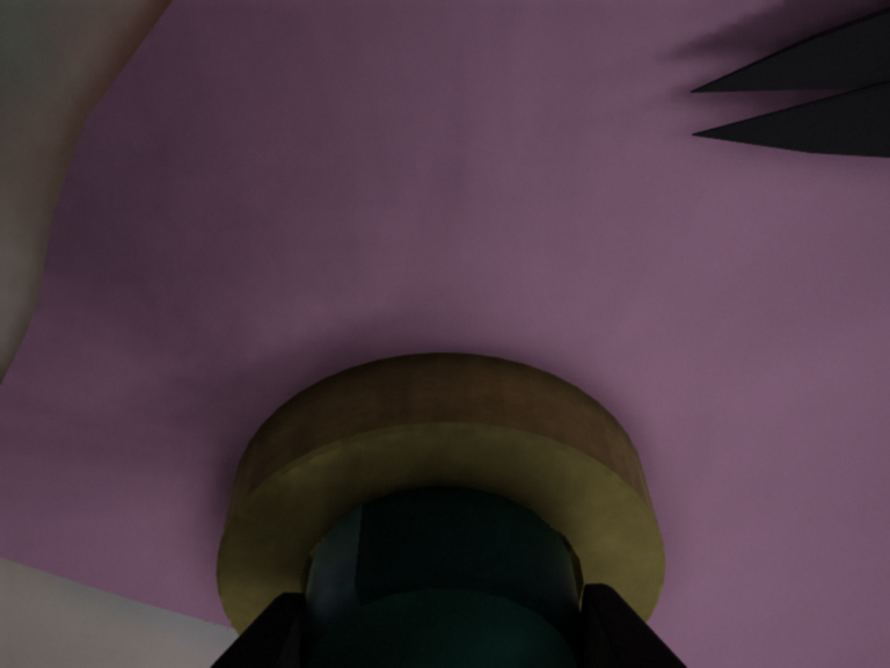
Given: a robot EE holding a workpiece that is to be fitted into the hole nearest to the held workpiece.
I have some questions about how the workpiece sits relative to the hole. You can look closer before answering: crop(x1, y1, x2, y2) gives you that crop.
crop(270, 178, 760, 668)
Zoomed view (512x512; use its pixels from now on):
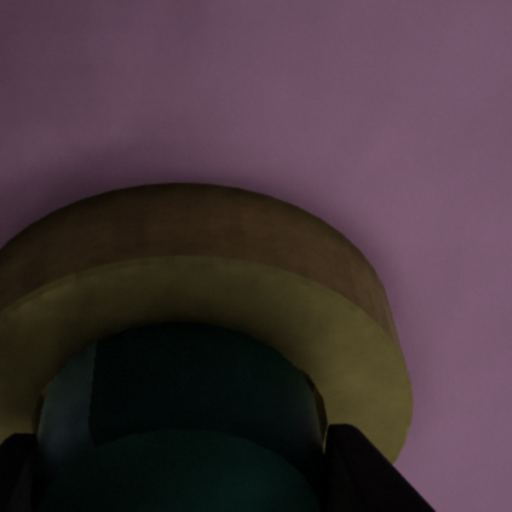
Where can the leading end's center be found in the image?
x=179, y=428
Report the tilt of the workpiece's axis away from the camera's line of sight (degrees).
46°
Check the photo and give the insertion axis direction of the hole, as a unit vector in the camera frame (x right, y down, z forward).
[-0.02, -0.59, 0.80]
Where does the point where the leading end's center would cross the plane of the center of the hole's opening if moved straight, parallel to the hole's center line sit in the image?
x=179, y=412
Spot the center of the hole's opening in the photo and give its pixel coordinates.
x=179, y=433
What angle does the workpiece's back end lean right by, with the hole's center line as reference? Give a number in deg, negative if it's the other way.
-1
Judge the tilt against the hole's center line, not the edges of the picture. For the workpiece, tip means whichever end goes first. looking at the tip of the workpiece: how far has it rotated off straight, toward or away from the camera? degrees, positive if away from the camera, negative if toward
+5°
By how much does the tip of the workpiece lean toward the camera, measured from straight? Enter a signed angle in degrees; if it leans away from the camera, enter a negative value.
-5°
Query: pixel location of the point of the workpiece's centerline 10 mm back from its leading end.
x=179, y=493
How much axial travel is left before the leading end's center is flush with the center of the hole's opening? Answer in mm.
2 mm
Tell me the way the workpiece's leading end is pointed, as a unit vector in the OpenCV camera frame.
[-0.01, -0.52, 0.85]
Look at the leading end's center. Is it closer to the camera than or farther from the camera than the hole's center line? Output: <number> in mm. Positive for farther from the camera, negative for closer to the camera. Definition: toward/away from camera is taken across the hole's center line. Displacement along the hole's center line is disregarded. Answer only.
-4
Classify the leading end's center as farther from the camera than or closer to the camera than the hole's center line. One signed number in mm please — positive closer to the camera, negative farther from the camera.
4
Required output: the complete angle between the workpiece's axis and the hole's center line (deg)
5°
